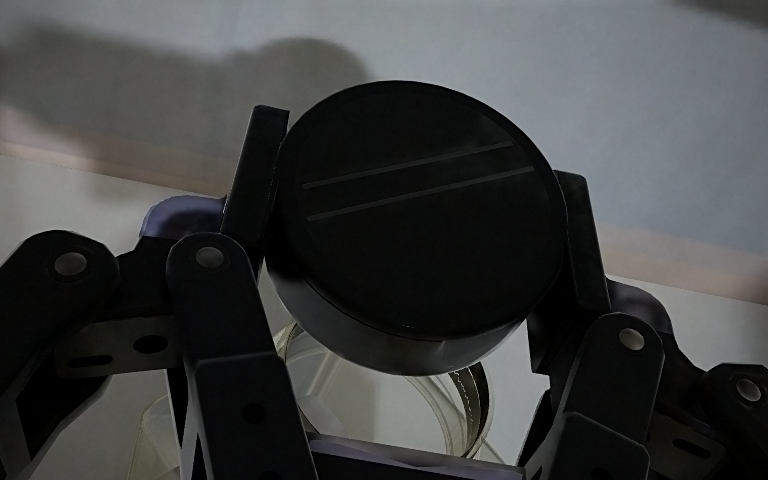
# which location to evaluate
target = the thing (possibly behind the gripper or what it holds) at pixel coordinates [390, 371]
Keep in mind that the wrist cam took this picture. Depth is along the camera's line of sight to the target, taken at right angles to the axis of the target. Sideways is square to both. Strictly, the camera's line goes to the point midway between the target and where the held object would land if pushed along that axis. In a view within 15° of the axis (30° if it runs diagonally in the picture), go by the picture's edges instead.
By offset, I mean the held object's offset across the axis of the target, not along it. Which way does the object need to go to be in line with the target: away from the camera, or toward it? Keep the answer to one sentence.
It needs to go toward the camera.
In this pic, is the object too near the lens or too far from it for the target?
Too far
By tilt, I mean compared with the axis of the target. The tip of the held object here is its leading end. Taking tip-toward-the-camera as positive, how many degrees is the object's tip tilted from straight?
-14 degrees
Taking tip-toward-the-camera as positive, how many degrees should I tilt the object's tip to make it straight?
14 degrees
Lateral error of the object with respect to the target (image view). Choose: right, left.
Left
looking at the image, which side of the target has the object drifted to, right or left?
left
